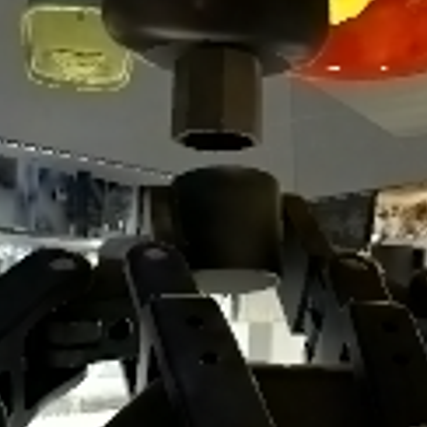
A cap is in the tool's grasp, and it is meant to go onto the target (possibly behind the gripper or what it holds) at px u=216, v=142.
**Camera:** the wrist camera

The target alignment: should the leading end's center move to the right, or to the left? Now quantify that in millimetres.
2.6 mm left

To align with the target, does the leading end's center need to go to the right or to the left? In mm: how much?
2.6 mm left

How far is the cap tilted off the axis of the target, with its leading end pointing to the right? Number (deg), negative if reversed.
-2

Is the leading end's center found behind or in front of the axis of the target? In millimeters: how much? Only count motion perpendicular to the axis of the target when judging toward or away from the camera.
Hard to tell from this view: somewhere between 13.0 mm in front and 3.0 mm behind. I'd look again from closer, or from another side.

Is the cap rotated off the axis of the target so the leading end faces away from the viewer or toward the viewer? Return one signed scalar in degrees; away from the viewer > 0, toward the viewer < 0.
11
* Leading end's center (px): [224, 187]
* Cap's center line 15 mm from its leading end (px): [224, 241]
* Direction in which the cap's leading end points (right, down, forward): [0.06, -0.93, 0.36]
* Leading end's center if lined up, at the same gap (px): [214, 188]
